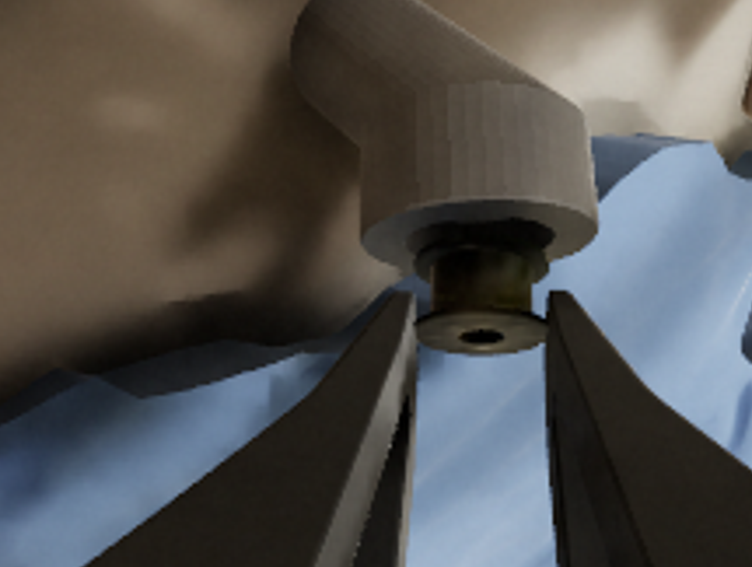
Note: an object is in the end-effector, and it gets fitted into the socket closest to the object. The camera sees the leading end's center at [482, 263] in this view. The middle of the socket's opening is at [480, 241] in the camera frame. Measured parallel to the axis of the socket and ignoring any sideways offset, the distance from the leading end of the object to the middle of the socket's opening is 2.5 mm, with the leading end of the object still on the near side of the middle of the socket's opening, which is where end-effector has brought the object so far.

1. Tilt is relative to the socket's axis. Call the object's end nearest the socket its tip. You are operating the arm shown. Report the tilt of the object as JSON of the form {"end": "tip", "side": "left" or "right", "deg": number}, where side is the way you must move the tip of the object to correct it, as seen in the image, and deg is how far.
{"end": "tip", "side": "left", "deg": 3}
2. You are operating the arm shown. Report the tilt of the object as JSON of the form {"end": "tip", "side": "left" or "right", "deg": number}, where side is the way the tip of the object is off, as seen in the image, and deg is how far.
{"end": "tip", "side": "right", "deg": 3}
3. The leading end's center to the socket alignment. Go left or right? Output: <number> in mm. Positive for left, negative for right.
0.1
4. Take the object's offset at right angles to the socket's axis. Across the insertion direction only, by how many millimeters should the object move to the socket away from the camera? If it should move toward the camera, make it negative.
-2.6 mm
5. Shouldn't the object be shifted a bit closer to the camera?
Yes
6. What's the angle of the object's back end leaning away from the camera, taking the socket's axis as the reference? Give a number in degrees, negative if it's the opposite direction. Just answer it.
-7
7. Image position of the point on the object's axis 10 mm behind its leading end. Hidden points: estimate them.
[481, 325]
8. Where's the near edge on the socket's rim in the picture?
[478, 216]
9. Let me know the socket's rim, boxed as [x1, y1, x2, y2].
[404, 216, 554, 263]
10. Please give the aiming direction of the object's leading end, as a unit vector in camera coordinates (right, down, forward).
[0.01, -0.84, 0.55]
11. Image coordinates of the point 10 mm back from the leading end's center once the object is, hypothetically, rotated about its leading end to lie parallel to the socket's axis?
[485, 328]
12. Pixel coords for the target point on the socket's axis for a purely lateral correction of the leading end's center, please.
[480, 258]
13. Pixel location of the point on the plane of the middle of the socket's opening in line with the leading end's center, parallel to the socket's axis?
[481, 247]
